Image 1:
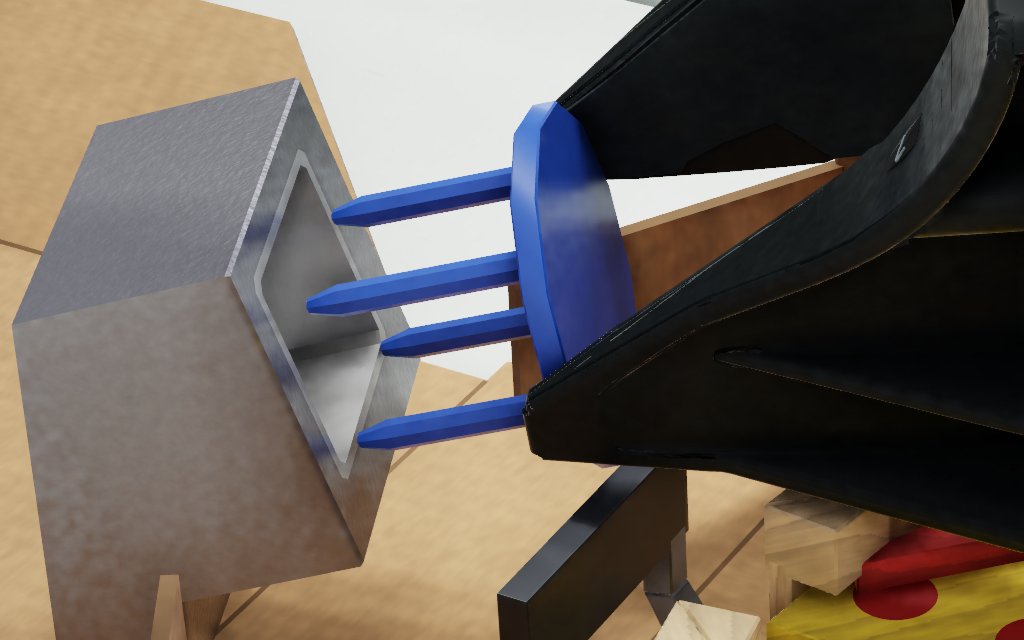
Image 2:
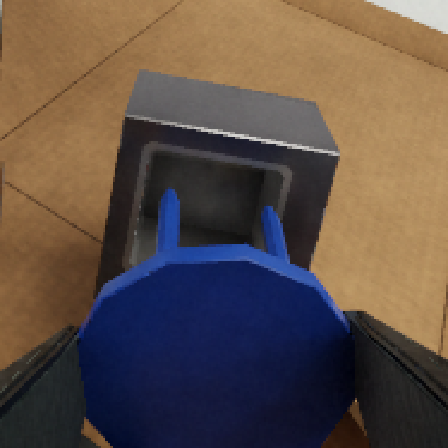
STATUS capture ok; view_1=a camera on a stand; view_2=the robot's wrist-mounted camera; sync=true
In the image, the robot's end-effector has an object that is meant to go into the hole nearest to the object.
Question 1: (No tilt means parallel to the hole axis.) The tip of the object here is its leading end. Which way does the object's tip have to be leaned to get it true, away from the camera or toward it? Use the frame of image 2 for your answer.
Away

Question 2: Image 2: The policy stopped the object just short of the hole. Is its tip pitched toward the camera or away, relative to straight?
Its tip is pitched toward the camera.

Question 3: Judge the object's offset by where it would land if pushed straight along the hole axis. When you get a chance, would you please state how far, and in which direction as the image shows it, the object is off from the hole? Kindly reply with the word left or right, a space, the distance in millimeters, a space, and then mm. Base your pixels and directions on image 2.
right 0.9 mm

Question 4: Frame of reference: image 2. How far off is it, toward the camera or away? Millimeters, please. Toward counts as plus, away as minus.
-4.8 mm
